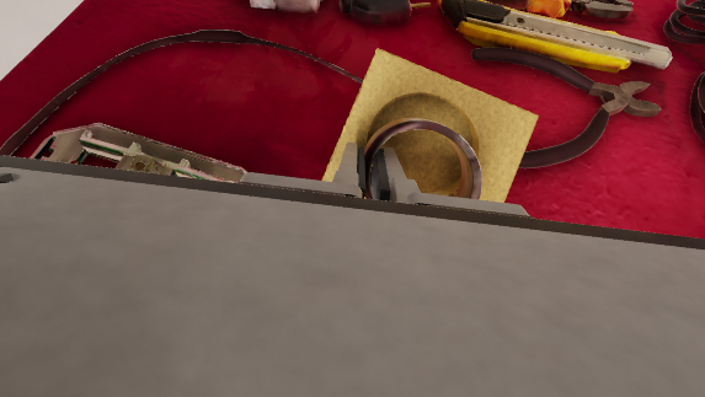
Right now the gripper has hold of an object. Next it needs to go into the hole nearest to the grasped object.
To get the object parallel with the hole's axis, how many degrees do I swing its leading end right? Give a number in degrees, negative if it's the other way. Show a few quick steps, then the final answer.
Leading end at [415, 170]
10 mm back along its center line: [419, 174]
If it were straight, that would be at [419, 174]
The difference has a component of 0.2 px right
At about 2.62 px/mm, that's 0.2 / 2.62 = 0.1 mm
Its rear end leans asin(0.1 / 10) = 1° that way, so its leading end points left
Answer: 1

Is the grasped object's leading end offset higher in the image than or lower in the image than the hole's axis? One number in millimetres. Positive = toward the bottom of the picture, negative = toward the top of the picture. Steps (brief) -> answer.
Leading end at [415, 170], hole at [423, 146]
Gap along the axis ≈ 3.1 mm
Pushed straight in, it lands at [414, 168]
Its miss has a component of 22.6 px toward the bottom of the picture
Scale that way ≈ 2.46 px/mm
Offset = 22.6 / 2.46 = 9.2 mm
Answer: 9.2

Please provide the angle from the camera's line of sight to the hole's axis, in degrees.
11

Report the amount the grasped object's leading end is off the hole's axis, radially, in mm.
9.8
